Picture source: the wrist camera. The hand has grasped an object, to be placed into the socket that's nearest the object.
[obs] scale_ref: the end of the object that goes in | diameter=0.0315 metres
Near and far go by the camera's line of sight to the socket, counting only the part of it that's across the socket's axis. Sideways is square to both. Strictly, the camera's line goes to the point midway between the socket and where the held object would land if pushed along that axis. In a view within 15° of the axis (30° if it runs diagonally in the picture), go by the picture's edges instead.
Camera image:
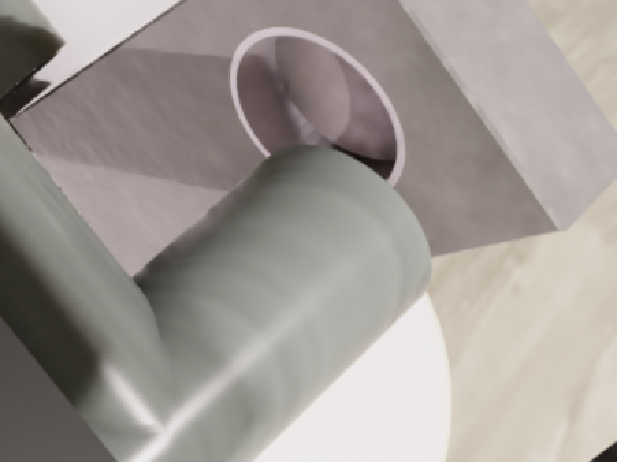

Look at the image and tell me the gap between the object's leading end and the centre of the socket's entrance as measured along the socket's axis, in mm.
19 mm
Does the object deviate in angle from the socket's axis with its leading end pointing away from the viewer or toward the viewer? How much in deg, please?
0 degrees
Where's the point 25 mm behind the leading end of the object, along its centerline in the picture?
(236, 326)
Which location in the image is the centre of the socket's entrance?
(312, 117)
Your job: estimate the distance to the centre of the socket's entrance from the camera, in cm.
22.0 cm
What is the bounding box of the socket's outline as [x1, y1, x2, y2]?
[236, 35, 396, 195]
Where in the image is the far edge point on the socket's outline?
(274, 158)
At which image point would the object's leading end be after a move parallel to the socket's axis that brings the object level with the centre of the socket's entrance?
(418, 154)
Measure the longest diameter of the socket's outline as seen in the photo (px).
191 px
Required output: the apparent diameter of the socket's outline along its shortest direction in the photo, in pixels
121 px
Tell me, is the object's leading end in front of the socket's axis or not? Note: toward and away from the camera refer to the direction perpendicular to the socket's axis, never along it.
Yes
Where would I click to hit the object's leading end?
(343, 226)
